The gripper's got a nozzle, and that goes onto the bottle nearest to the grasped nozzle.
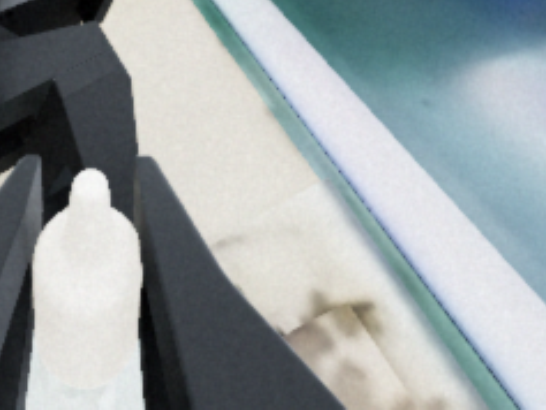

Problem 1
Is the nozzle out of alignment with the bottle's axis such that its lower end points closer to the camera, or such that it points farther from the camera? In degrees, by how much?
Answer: Farther, 2°
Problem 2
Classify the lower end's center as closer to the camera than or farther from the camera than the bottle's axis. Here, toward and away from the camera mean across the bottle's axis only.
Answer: Farther
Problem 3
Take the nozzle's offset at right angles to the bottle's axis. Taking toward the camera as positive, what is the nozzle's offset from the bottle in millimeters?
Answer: -2 mm
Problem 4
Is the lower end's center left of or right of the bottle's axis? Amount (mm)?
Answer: Right, 2 mm
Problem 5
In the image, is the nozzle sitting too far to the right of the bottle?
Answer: Yes
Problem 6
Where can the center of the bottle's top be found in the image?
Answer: (76, 359)
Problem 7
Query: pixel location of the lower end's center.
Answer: (87, 320)
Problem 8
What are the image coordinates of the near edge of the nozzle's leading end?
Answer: (87, 389)
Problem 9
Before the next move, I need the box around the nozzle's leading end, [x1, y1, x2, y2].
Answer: [33, 263, 139, 388]
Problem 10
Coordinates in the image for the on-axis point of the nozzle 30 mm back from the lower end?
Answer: (84, 206)
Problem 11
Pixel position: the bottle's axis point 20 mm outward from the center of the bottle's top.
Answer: (75, 287)
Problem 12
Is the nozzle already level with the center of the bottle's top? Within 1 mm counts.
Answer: No
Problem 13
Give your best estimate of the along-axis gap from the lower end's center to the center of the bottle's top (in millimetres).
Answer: 8 mm
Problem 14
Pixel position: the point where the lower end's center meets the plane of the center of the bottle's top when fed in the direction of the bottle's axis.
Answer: (86, 346)
